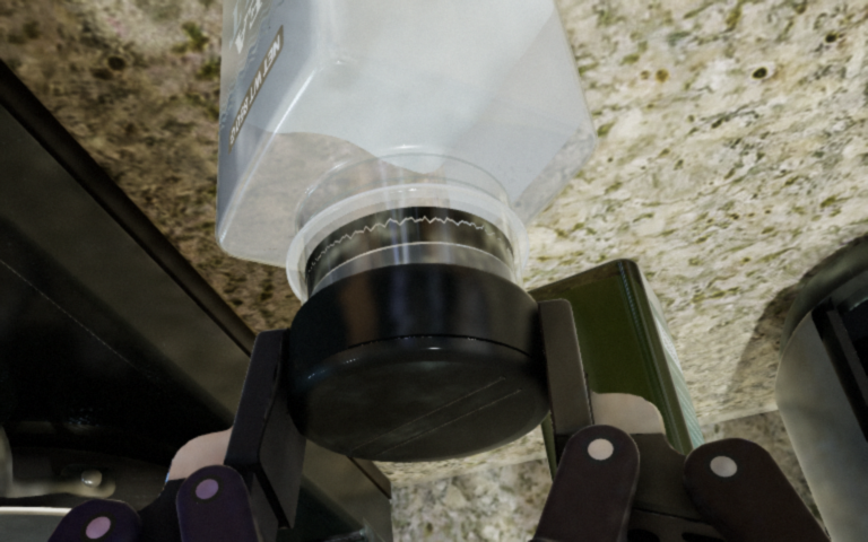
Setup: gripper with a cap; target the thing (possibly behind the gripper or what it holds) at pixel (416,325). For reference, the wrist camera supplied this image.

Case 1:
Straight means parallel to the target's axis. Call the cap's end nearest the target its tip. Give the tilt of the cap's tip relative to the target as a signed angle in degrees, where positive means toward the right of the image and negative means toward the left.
+3.5°
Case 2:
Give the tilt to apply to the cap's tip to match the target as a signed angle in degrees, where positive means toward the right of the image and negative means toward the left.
-3.5°
